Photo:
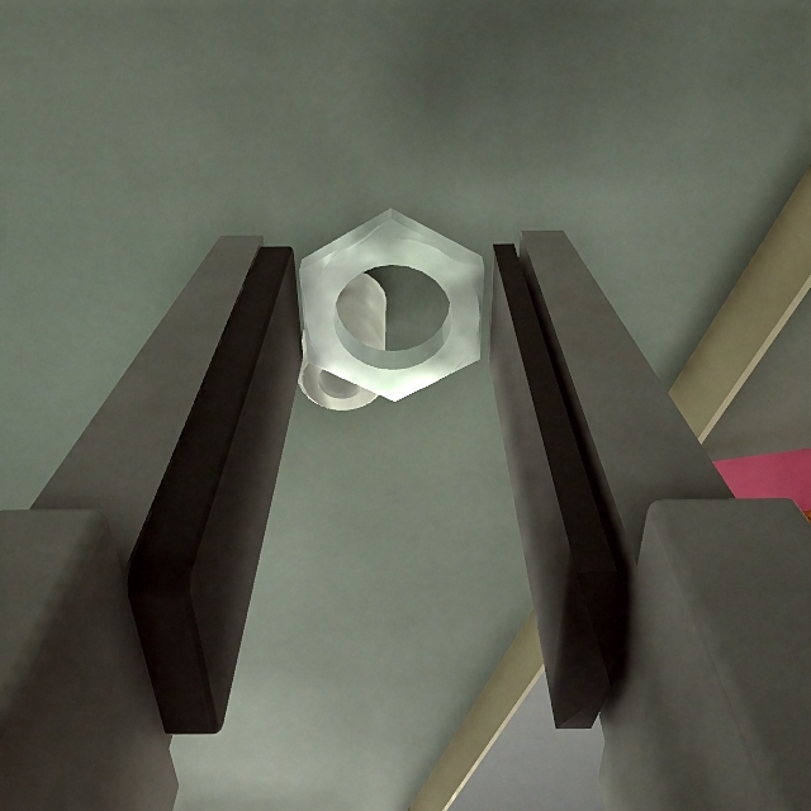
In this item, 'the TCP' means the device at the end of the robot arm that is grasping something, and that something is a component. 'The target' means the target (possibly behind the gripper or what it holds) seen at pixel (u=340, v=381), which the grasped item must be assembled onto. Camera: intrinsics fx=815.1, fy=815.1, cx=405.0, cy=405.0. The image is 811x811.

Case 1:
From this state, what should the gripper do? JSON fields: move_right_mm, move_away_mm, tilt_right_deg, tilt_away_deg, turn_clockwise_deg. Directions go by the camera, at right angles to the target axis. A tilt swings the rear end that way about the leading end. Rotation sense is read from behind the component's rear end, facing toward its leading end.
{"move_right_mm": -5.4, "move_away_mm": 20.0, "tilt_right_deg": 0, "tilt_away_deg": 7, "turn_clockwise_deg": 0}
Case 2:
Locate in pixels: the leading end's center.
[392, 301]
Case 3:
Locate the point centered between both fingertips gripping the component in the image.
[393, 300]
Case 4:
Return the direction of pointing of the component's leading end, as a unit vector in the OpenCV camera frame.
[-0.01, -0.57, 0.82]
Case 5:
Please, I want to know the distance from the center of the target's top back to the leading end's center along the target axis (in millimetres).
11.1 mm
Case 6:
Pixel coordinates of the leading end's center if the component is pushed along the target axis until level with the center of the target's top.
[393, 244]
